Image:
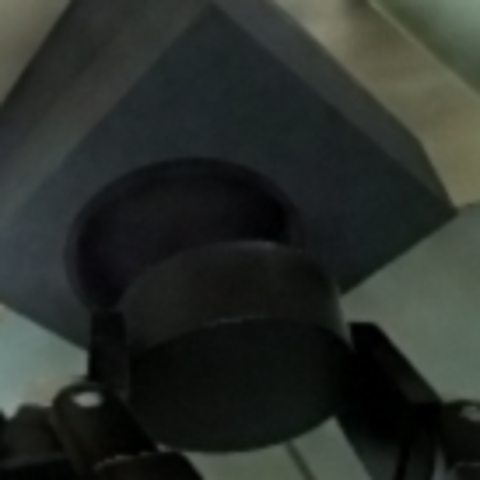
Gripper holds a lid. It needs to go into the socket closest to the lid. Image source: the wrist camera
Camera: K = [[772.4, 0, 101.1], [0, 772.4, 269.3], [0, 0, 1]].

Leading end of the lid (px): (224, 319)
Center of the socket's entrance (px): (183, 258)
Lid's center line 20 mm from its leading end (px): (237, 395)
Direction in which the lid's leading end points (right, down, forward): [-0.03, -0.73, 0.68]
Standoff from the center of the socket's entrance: 18.3 mm
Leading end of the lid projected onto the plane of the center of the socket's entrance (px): (216, 264)
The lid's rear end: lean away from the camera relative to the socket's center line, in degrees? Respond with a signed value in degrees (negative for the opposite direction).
5
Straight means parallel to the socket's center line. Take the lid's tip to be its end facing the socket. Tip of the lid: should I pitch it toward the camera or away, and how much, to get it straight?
Away, 5°
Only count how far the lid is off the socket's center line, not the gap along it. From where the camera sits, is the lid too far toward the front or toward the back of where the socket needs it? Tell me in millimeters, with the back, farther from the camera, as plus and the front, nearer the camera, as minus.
+3.0 mm
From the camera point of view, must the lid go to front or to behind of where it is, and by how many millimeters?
To front, 3.0 mm
